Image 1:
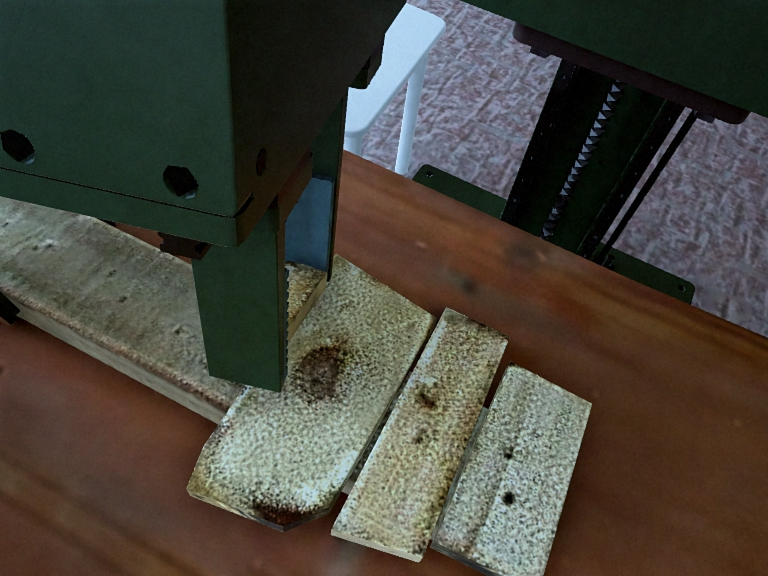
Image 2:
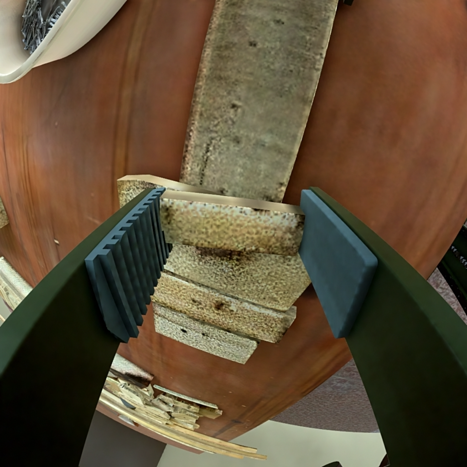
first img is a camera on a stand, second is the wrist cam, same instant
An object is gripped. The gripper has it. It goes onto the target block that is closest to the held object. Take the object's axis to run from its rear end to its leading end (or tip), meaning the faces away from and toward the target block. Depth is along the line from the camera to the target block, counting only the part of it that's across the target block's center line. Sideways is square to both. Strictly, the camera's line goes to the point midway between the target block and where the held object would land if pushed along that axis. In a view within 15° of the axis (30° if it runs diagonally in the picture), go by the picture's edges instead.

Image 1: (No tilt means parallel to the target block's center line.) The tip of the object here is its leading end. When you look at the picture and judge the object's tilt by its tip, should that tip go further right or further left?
The tip should go further right.
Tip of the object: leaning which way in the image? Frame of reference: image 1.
Left
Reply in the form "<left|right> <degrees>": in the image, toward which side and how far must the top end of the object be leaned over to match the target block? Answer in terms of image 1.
left 4.4
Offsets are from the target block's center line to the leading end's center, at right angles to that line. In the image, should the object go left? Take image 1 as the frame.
No
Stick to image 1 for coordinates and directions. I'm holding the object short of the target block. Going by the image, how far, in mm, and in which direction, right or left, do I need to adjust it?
14.9 mm, right
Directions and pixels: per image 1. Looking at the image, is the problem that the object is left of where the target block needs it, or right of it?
It's left of it.
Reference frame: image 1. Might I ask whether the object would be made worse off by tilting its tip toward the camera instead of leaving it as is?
Yes
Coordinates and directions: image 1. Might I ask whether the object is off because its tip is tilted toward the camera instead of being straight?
Yes
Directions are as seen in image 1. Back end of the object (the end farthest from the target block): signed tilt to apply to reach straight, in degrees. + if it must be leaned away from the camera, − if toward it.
-14.3°
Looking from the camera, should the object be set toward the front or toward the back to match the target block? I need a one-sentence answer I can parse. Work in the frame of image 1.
It should be set toward the front.
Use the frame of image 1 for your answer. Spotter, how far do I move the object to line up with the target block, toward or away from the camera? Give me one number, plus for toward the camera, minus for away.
+19.9 mm
